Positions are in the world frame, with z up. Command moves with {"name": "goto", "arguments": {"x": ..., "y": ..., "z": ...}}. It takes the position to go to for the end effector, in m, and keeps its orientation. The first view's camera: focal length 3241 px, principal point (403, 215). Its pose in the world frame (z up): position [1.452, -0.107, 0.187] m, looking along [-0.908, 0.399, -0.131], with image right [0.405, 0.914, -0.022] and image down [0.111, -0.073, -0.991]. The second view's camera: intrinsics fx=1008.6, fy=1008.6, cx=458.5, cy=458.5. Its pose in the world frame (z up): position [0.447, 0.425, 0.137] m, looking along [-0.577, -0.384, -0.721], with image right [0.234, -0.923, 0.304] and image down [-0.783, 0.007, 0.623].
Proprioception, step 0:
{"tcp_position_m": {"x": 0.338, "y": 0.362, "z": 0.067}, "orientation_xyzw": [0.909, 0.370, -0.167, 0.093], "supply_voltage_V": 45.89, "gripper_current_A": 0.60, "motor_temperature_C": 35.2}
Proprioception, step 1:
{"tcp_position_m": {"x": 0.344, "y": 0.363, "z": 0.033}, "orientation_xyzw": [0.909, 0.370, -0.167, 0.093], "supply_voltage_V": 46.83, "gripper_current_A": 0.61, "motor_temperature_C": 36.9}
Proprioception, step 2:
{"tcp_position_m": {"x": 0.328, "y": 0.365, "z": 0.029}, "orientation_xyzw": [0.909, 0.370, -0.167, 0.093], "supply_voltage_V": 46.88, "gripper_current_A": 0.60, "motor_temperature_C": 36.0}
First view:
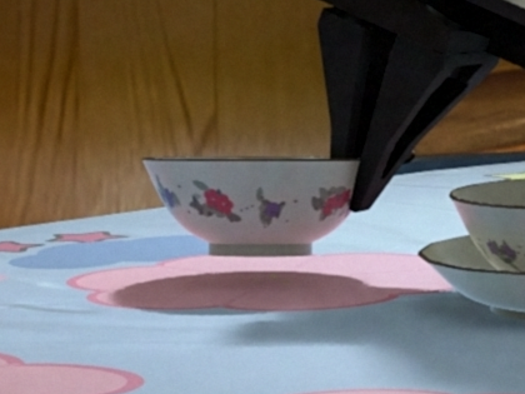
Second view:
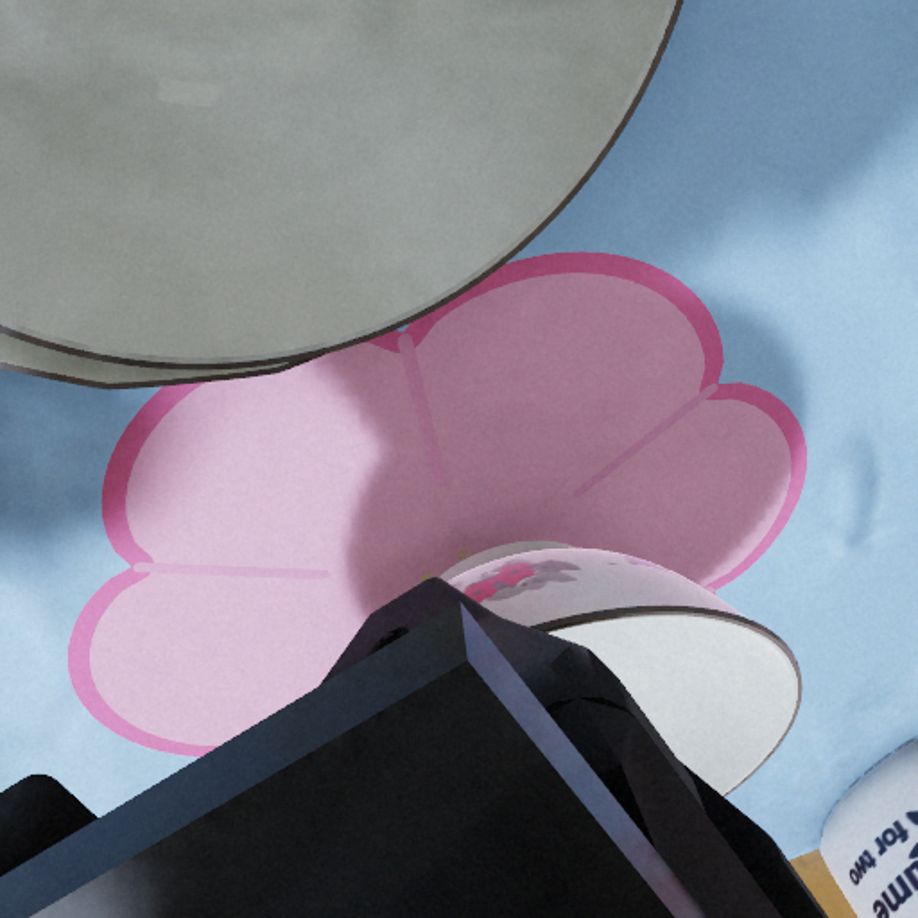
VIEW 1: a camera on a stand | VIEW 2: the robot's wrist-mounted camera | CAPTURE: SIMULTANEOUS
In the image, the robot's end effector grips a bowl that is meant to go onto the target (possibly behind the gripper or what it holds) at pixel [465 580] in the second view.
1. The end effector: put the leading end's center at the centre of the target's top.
{"name": "goto", "arguments": {"x": 0.326, "y": 0.371, "z": 0.019}}

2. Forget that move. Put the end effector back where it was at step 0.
{"name": "goto", "arguments": {"x": 0.338, "y": 0.362, "z": 0.067}}
